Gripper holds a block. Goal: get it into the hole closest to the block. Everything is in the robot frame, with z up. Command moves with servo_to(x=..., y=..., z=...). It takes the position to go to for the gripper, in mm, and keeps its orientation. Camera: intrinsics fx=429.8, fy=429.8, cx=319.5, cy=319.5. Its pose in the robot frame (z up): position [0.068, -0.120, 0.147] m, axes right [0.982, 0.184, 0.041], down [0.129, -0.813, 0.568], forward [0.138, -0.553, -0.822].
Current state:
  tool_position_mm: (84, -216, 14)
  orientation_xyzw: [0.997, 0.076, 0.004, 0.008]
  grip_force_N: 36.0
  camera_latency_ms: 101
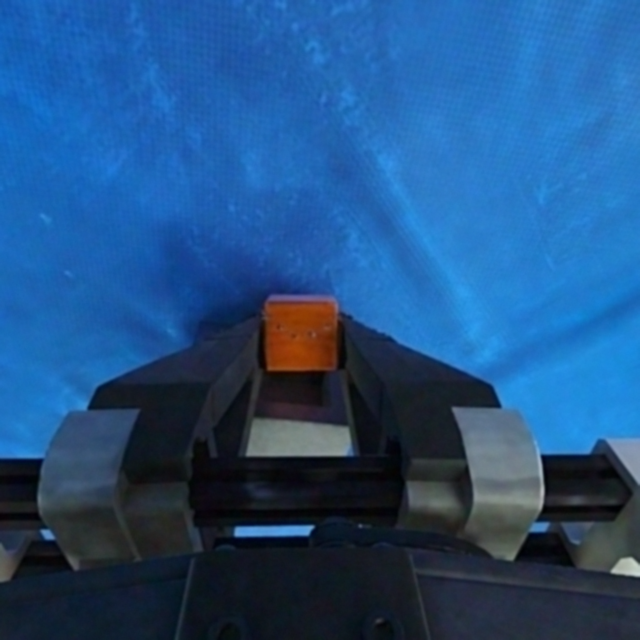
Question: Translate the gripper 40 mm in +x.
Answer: servo_to(x=124, y=-216, z=14)
